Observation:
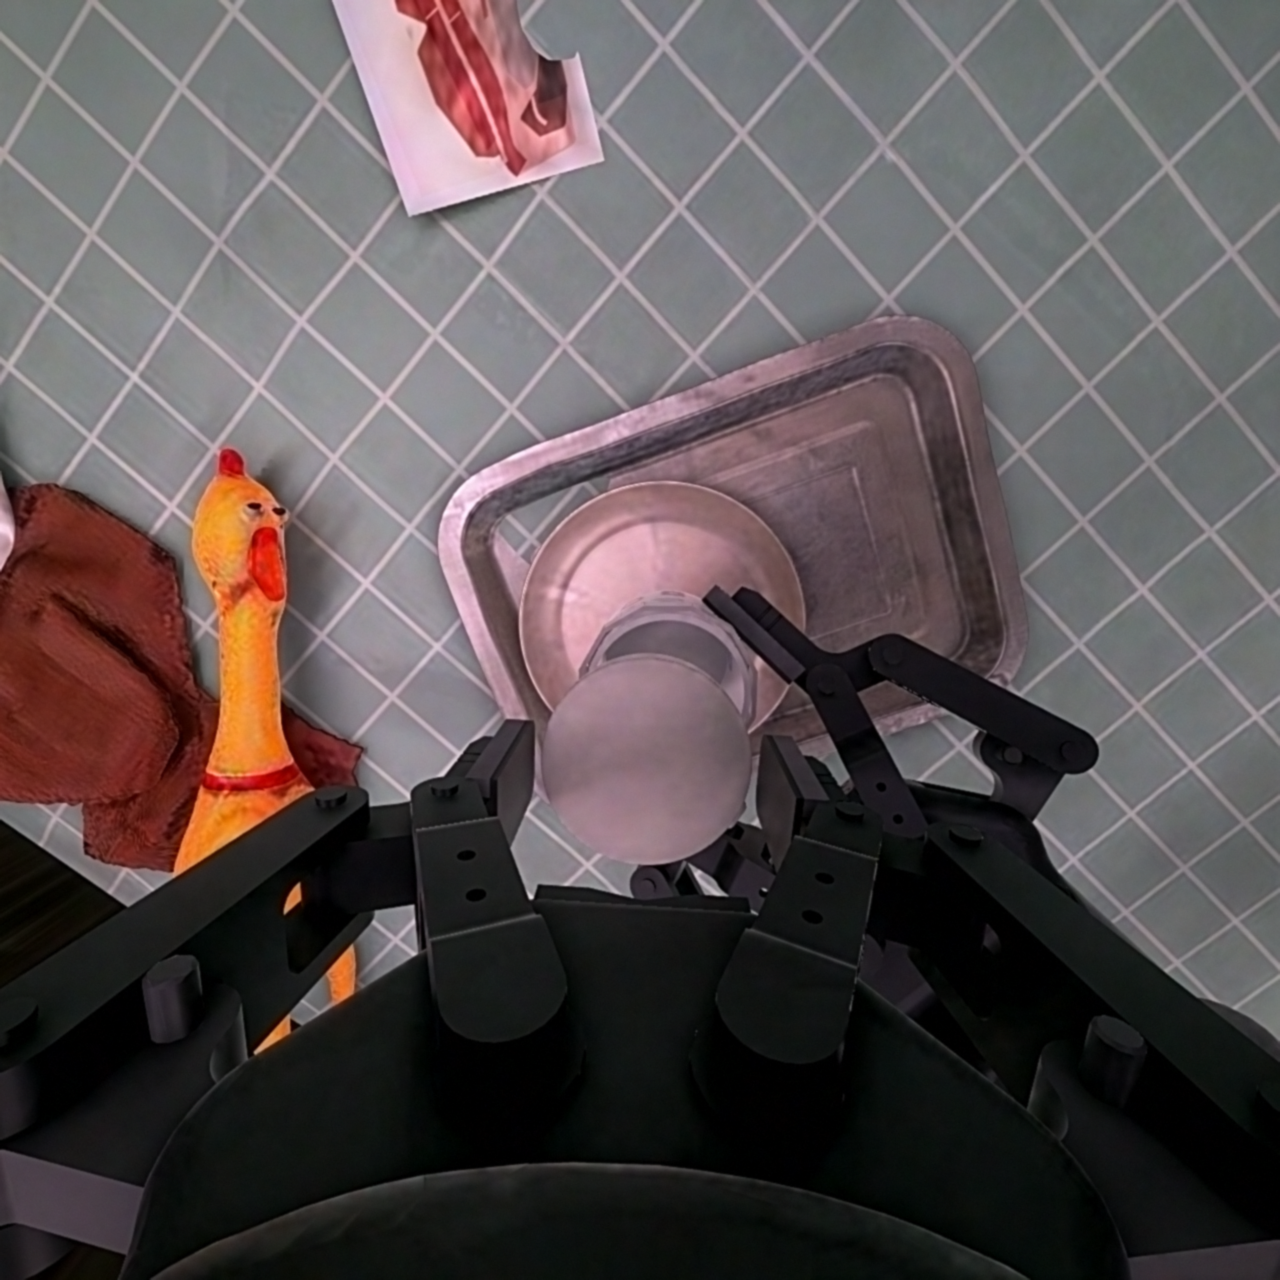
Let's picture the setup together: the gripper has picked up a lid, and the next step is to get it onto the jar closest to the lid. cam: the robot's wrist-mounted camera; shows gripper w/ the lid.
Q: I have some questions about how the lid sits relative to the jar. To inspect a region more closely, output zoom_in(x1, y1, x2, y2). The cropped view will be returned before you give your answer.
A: zoom_in(470, 550, 850, 930)
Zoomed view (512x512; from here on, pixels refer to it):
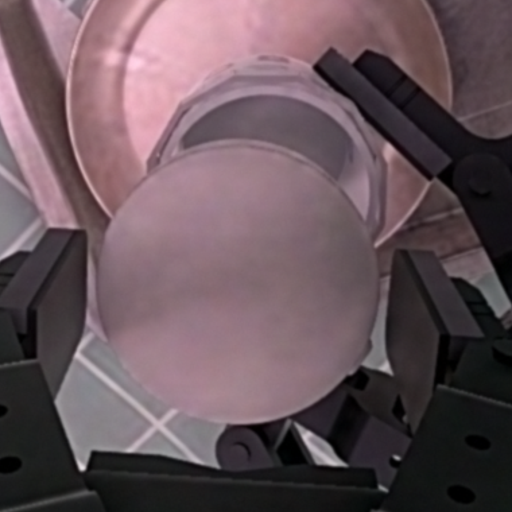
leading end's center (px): (246, 276)
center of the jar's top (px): (266, 195)
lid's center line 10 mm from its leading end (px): (246, 291)
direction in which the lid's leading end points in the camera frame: [0.03, -0.08, 1.00]
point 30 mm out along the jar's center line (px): (270, 250)
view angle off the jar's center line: 18°
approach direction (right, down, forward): [0.03, -0.21, 0.98]
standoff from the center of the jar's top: 0.007 m
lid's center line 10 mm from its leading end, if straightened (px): (246, 298)
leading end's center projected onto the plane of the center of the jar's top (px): (246, 263)
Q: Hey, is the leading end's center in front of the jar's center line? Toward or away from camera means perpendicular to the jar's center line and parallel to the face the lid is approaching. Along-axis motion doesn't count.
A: no
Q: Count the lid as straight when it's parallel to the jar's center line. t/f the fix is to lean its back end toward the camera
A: false
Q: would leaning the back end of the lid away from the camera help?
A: yes
